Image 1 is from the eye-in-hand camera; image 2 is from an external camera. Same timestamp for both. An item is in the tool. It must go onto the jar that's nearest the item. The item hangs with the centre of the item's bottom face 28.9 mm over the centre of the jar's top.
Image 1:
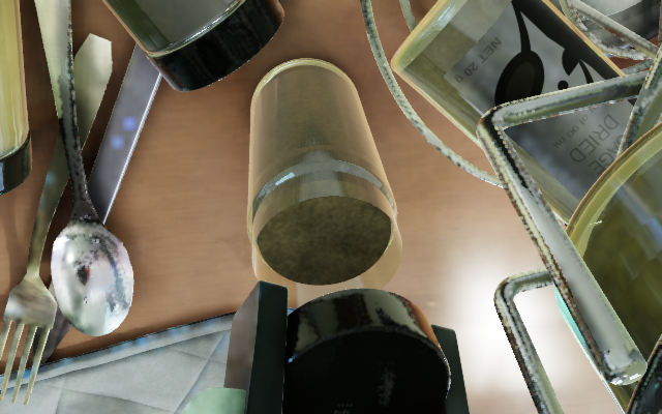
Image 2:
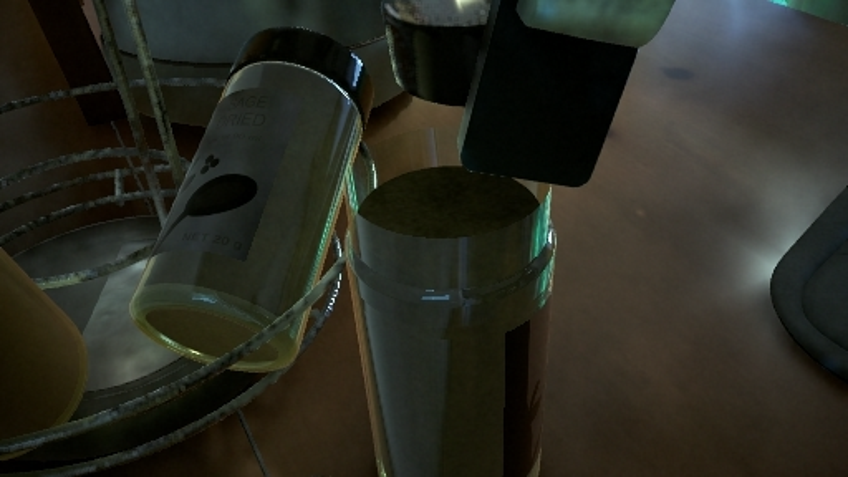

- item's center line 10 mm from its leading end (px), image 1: (357, 388)
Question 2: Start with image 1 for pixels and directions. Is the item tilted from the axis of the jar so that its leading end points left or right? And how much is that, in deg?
5 deg left
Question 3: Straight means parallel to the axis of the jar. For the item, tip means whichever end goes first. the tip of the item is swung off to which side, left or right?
left
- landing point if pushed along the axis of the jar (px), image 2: (508, 184)
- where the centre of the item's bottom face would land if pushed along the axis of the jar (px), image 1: (335, 278)
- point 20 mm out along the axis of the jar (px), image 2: (444, 124)
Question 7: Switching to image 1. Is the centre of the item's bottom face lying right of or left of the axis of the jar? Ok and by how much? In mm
1.3 mm right
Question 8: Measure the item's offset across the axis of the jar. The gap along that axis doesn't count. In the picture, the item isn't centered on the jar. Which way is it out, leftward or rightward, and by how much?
Rightward, 1.3 mm
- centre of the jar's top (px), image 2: (448, 214)
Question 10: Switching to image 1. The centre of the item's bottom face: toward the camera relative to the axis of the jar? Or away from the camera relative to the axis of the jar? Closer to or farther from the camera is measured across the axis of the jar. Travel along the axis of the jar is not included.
away
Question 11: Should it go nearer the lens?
Yes
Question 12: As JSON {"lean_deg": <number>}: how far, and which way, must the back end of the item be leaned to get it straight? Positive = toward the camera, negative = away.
{"lean_deg": -6}
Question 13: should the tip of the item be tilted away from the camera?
no
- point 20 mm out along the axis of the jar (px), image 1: (332, 287)
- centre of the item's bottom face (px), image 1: (348, 357)
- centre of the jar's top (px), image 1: (324, 236)
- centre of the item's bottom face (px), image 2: (510, 52)
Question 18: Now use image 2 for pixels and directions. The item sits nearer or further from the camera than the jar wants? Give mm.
Further, 10.8 mm.
